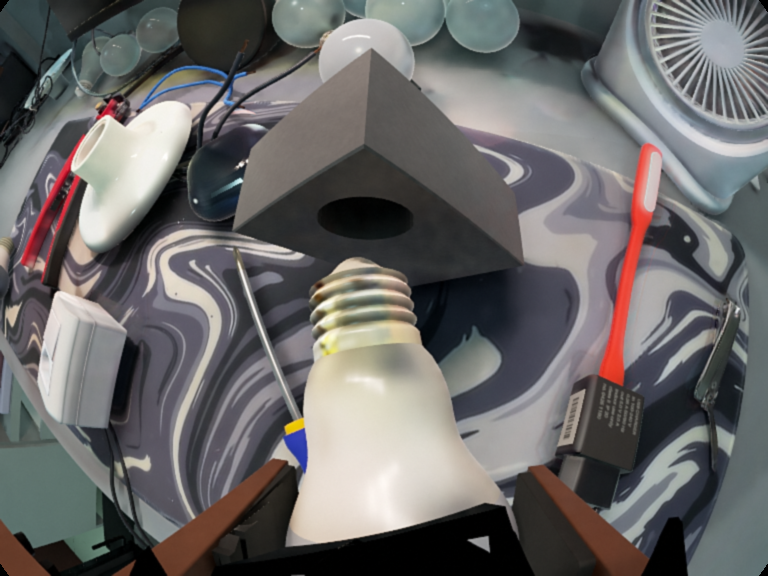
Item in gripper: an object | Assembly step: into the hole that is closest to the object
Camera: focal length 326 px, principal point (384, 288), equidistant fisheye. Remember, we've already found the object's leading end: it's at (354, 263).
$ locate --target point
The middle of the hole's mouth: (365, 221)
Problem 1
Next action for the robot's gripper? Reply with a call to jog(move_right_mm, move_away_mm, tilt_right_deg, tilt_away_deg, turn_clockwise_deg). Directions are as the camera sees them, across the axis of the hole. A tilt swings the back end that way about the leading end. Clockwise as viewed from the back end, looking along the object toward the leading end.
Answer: jog(2.3, -0.2, -10, 9, 0)
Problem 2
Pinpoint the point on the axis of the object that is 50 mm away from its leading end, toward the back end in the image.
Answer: (386, 462)
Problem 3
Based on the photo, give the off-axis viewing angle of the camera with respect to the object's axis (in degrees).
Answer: 63.0°
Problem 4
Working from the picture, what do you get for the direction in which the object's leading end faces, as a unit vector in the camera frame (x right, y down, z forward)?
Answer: [-0.16, -0.91, 0.37]
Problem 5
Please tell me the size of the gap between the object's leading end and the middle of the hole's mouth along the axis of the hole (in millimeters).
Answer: 12.4 mm
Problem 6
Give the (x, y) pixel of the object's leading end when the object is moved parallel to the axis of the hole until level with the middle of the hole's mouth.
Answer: (357, 220)
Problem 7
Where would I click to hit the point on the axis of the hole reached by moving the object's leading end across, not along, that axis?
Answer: (363, 263)
